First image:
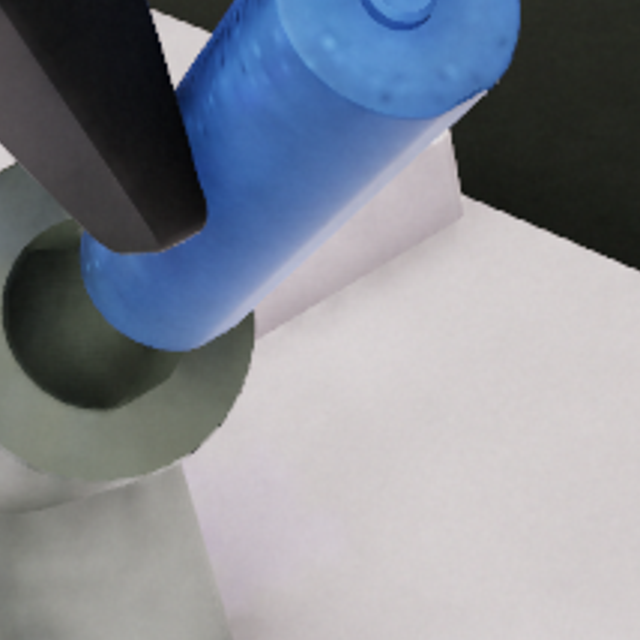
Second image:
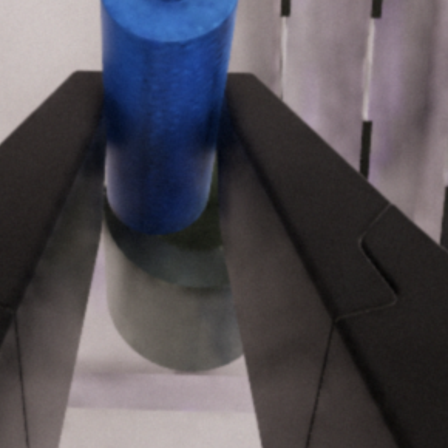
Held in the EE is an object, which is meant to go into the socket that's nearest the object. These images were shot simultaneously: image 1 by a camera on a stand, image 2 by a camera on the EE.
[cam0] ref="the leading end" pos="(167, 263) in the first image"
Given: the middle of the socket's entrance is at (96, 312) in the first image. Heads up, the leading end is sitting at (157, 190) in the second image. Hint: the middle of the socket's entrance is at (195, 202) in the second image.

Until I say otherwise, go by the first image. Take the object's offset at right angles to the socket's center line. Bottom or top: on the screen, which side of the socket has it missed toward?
top

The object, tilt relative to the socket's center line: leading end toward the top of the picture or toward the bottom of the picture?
down

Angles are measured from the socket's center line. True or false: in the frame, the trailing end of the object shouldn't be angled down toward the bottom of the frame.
False
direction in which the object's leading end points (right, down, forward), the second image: [0.03, 0.55, 0.84]
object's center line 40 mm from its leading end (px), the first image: (342, 63)

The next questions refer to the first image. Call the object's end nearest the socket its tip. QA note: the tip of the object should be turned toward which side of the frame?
Left

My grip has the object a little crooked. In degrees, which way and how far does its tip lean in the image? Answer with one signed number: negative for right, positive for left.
-3°
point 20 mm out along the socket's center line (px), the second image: (202, 123)
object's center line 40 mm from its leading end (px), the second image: (163, 35)
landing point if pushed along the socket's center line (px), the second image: (156, 204)
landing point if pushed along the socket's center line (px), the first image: (151, 273)
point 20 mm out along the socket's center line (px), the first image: (177, 261)

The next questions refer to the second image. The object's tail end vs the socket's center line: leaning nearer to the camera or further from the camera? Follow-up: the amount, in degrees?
nearer, 6°

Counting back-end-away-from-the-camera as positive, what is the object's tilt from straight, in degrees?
-6 degrees
